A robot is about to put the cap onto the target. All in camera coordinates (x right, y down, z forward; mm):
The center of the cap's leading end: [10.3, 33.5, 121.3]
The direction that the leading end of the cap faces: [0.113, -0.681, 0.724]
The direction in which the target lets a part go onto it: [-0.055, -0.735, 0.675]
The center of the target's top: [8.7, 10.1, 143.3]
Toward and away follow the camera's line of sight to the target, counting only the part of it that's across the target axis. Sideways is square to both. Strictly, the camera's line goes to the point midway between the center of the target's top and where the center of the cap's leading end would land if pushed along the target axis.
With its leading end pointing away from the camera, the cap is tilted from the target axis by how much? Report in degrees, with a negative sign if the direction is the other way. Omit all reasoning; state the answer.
5

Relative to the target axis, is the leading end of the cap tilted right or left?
Right

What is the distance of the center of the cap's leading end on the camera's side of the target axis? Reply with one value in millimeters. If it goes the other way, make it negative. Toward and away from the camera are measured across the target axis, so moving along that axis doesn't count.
0.4
